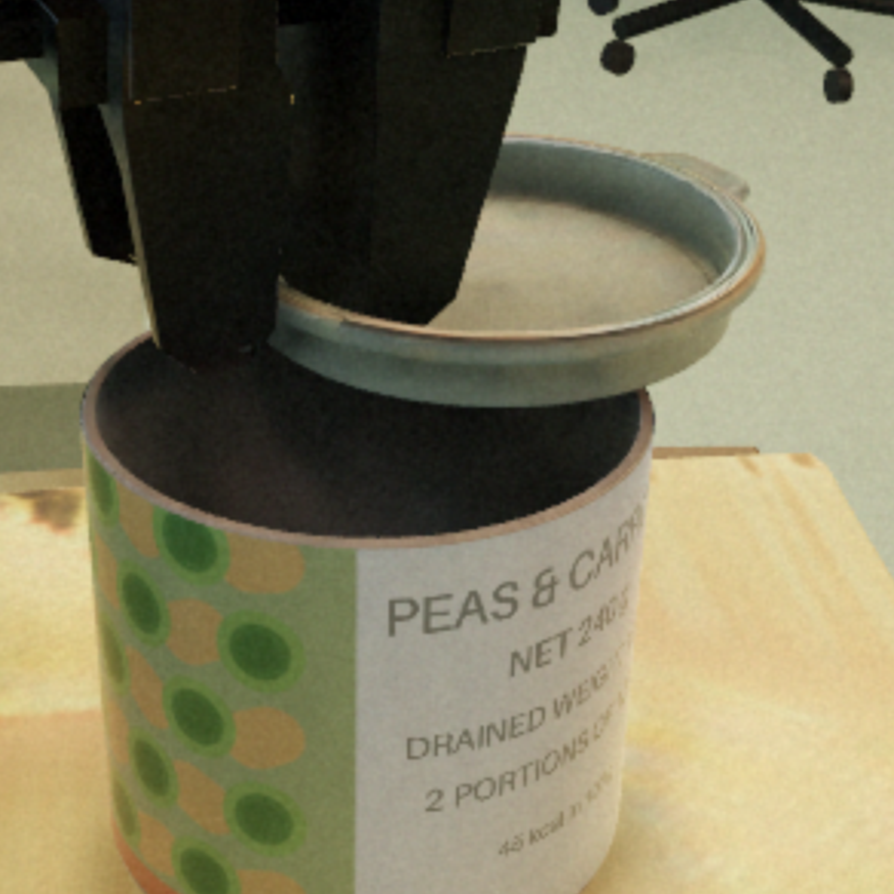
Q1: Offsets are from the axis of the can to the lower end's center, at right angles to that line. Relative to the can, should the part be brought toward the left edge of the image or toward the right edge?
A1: It should be brought toward the left edge.

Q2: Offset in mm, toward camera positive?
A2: -23.0 mm

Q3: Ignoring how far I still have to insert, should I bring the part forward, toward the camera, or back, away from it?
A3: I should bring it forward.
